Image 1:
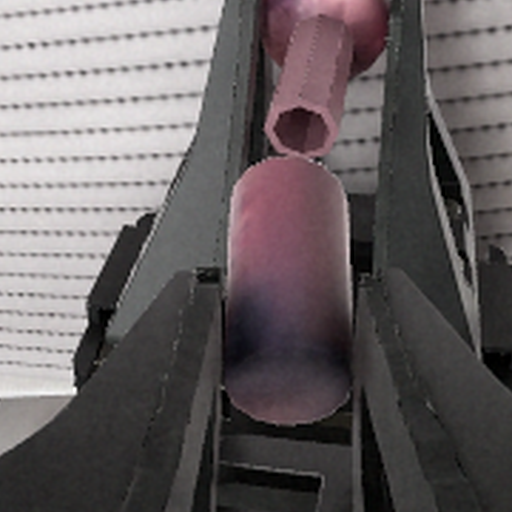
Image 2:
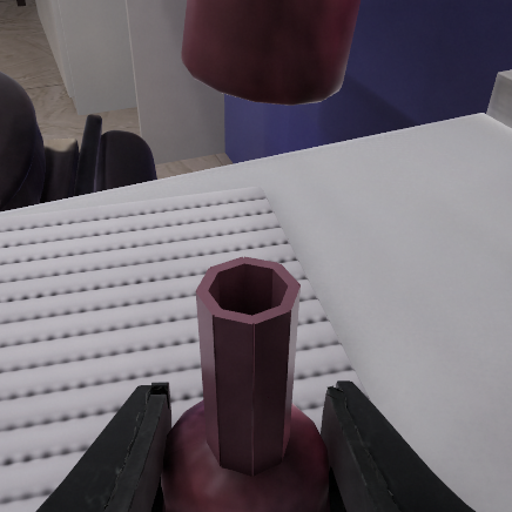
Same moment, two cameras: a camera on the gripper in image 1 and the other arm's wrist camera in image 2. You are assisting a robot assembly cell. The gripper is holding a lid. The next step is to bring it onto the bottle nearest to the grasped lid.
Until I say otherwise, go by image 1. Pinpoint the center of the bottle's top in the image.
[301, 130]
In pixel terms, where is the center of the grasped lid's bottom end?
[288, 200]
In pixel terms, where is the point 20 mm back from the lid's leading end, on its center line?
[288, 303]
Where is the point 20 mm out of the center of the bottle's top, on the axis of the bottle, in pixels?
[283, 209]
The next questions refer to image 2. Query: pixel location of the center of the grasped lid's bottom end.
[261, 76]
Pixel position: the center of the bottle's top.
[248, 288]
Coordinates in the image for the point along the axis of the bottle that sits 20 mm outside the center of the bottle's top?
[250, 130]
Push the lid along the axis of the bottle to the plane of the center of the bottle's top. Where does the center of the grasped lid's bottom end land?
[256, 263]
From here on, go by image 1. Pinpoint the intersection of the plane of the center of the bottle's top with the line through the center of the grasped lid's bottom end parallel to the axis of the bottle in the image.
[309, 107]
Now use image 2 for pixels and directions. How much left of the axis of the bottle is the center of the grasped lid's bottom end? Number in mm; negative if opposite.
-0.9
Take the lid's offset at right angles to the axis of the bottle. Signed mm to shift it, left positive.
0.9 mm
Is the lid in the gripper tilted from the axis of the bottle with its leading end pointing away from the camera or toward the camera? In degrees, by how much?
toward, 2 degrees
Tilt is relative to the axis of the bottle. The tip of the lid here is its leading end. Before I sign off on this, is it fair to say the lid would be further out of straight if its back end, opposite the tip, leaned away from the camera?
Yes
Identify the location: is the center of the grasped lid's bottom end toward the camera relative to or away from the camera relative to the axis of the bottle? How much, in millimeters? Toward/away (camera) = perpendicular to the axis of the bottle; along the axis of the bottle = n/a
away, 4.8 mm
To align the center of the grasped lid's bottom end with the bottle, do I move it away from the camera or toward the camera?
toward
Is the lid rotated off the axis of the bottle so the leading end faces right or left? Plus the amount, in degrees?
left, 8 degrees
